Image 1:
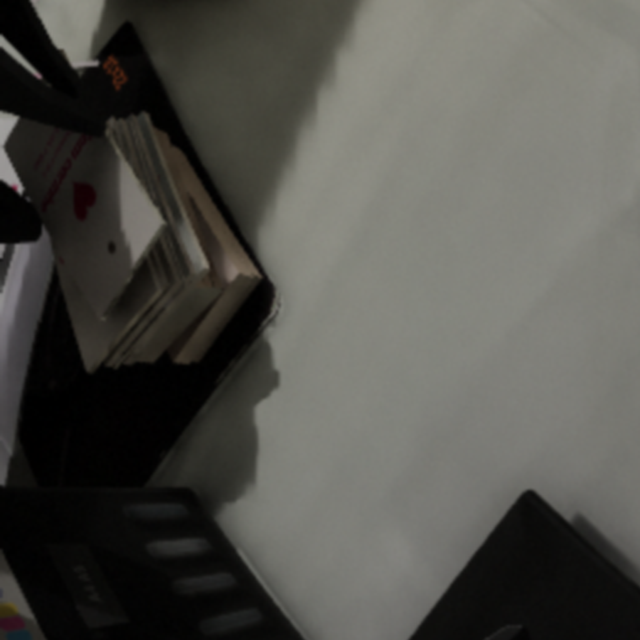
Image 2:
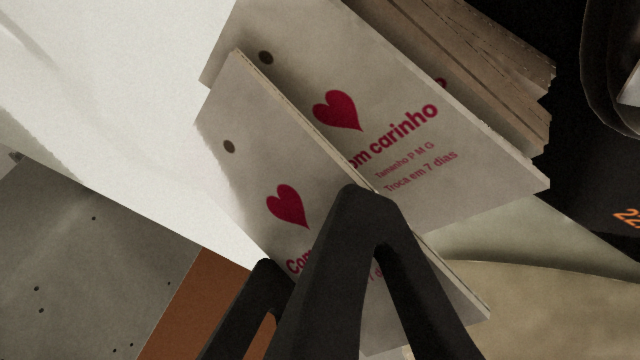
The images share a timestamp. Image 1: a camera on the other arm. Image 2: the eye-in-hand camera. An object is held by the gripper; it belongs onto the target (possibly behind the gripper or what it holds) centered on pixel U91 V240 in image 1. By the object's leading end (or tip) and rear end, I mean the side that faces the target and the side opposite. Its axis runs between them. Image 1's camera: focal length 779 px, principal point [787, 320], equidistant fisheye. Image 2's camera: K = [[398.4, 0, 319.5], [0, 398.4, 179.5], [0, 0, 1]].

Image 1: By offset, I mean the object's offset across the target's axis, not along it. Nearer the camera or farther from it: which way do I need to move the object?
Farther from it.

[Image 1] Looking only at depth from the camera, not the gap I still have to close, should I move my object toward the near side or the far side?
Toward the far side.

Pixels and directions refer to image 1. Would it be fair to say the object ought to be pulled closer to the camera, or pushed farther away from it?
pushed

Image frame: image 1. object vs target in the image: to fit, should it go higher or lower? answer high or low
low

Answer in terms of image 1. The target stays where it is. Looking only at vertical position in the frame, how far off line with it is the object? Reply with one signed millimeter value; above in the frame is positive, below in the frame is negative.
+17.7 mm

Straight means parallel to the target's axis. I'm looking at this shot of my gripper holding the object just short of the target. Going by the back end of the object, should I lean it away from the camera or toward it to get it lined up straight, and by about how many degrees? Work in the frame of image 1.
Away from the camera, 10°

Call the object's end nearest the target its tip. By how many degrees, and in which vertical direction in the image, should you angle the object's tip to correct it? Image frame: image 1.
17° down

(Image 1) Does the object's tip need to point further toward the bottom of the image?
Yes

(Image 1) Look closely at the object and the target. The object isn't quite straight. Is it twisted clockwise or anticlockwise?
anticlockwise
